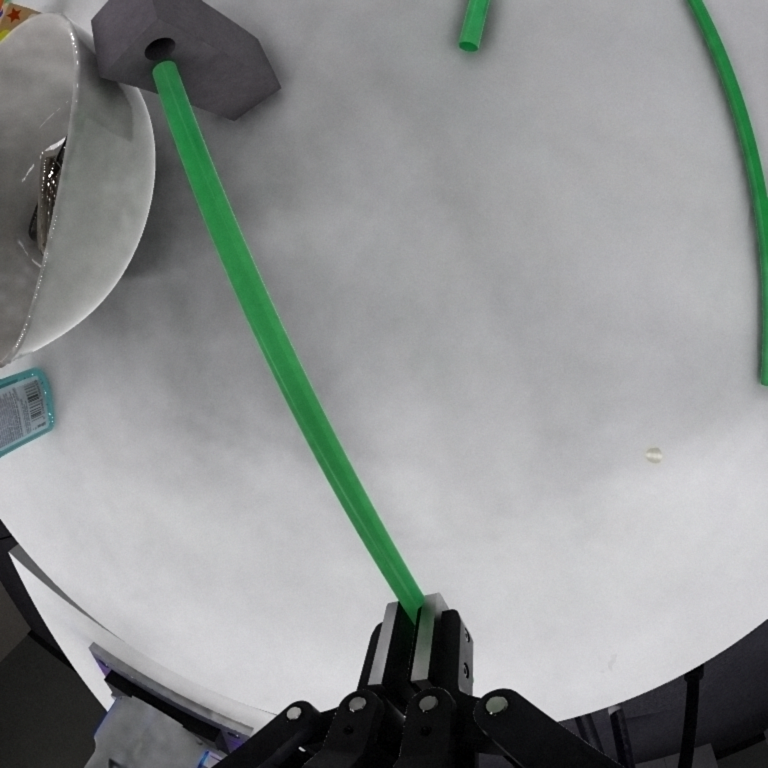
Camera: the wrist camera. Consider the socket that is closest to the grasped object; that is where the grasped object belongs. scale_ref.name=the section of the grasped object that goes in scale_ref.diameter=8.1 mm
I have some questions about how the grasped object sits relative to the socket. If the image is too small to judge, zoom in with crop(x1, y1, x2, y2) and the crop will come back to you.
crop(100, 30, 210, 140)
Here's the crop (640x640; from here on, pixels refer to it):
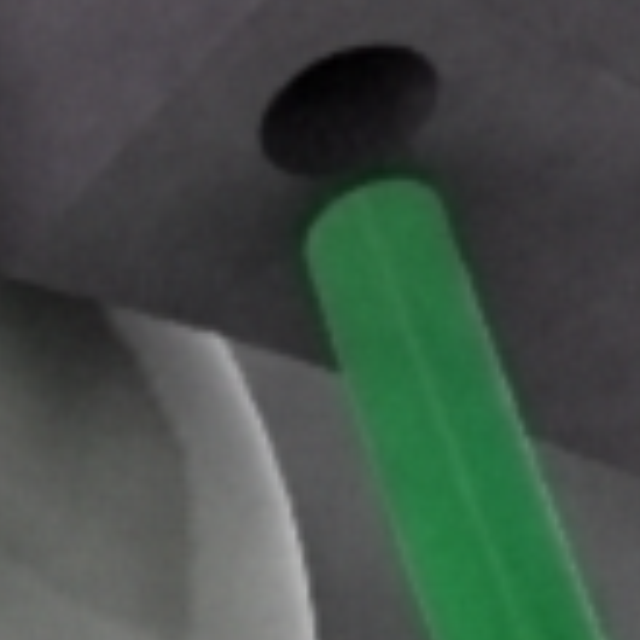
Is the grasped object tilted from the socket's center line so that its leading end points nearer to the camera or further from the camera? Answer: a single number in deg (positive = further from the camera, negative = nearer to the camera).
2
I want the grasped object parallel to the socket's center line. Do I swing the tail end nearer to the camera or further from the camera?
Further
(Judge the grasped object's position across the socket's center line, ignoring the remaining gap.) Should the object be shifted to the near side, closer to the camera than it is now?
Yes
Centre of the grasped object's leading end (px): (373,230)
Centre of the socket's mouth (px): (349,111)
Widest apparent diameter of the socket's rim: 192 px
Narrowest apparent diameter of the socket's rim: 117 px
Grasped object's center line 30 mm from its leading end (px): (499,588)
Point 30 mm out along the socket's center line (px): (468,478)
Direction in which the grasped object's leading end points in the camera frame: [-0.42, -0.89, -0.17]
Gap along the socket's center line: 2.1 mm
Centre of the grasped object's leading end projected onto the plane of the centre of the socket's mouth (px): (366,208)
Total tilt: 2 deg
